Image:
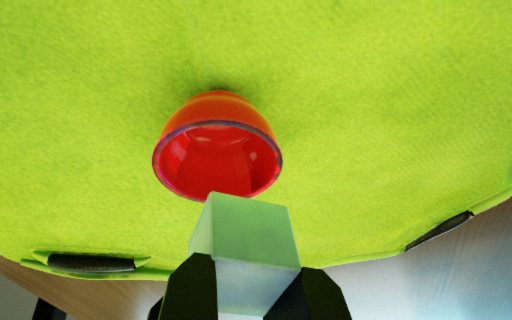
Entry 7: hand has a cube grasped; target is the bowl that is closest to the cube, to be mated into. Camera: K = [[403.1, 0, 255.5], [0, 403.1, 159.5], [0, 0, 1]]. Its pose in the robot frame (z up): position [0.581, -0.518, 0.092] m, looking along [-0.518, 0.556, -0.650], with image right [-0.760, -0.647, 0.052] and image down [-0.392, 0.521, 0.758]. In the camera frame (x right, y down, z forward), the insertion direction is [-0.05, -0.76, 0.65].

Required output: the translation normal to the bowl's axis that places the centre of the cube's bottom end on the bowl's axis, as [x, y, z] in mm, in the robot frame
[0.2, 9.7, 0.0]

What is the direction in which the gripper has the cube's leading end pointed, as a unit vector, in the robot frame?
[-0.06, 0.17, -0.98]

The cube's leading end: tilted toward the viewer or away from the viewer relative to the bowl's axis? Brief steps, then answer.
Leading end at (236, 223)
20 mm back along its center line: (242, 280)
If it were straight, that would be at (238, 286)
The difference has a component of 5.3 px toward the viewer
At about 1.56 px/mm, that's 5.3 / 1.56 = 3.4 mm
Its rear end leans asin(3.4 / 20) = 10° that way, so its leading end points away from the viewer
Final answer: Away

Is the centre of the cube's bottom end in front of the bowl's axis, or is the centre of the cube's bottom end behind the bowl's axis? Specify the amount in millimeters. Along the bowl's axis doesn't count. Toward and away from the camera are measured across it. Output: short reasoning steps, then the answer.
Leading end at (236, 223), bowl at (218, 167)
Gap along the axis ≈ 28.4 mm
Pushed straight in, it lands at (234, 153)
Its miss has a component of 13.8 px toward the viewer
Scale that way ≈ 1.82 px/mm
Offset = 13.8 / 1.82 = 7.6 mm
Final answer: In front, 7.6 mm

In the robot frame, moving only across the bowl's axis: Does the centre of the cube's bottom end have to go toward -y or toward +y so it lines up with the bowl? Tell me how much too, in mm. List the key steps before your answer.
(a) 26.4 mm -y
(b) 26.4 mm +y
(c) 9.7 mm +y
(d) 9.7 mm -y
Move to the right ≈ -6.0 mm, along [-0.79, -0.61, 0.00]
Move away from the viewer ≈ 7.6 mm, along [-0.61, 0.79, 0.00]
y: -6.0 × -0.61 + 7.6 × 0.79 = 9.7 mm
Final answer: c

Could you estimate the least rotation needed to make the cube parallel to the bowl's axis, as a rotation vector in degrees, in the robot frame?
[-10, -4, 0]

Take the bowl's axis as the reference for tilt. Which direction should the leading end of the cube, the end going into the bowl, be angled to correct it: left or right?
right

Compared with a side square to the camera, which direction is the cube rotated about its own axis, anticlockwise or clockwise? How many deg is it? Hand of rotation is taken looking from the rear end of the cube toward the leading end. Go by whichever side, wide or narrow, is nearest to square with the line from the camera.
Clockwise, 24 degrees

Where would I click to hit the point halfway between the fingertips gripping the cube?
(245, 274)

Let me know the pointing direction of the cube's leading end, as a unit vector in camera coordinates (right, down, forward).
[-0.11, -0.64, 0.76]
